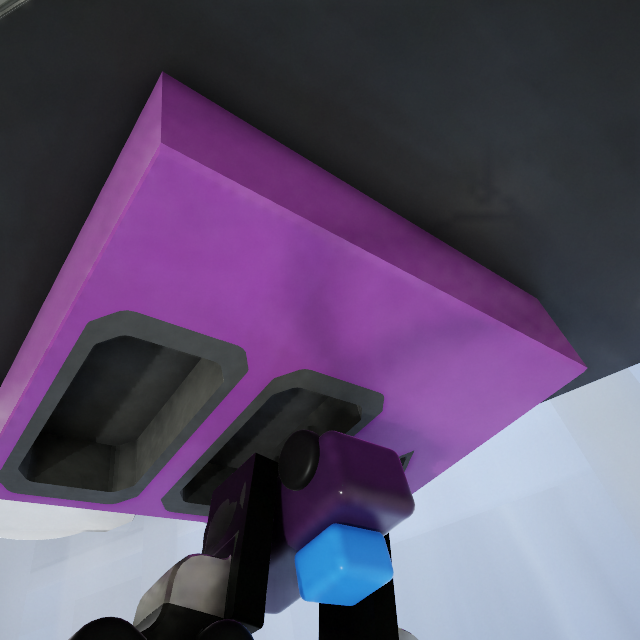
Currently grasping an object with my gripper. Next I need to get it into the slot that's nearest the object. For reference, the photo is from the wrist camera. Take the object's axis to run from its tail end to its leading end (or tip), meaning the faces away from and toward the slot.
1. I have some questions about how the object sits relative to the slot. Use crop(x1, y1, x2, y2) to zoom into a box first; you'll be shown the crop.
crop(110, 260, 490, 640)
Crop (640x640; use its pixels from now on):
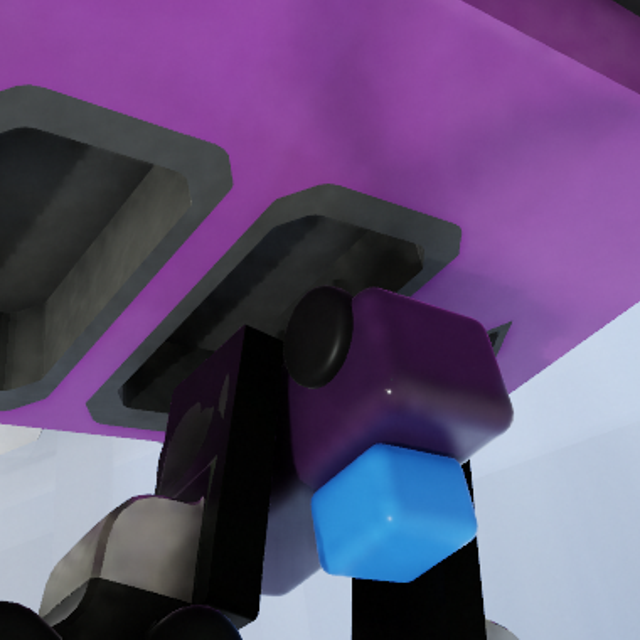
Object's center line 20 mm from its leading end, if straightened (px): (332, 503)
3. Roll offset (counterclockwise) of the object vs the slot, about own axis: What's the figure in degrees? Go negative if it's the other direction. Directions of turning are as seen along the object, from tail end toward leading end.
-0.9
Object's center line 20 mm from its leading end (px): (329, 500)
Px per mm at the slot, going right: 6.0
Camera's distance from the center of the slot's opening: 15.2 cm
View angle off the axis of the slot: 59.6°
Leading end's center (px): (309, 377)
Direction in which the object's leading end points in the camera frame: [-0.19, -0.65, 0.74]
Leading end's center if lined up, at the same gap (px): (273, 384)
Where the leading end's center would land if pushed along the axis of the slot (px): (299, 325)
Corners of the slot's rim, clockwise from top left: (293, 206), (442, 251), (246, 424), (103, 405)
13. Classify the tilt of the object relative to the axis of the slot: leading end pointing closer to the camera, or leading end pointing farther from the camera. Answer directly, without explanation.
Farther
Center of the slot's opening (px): (266, 331)
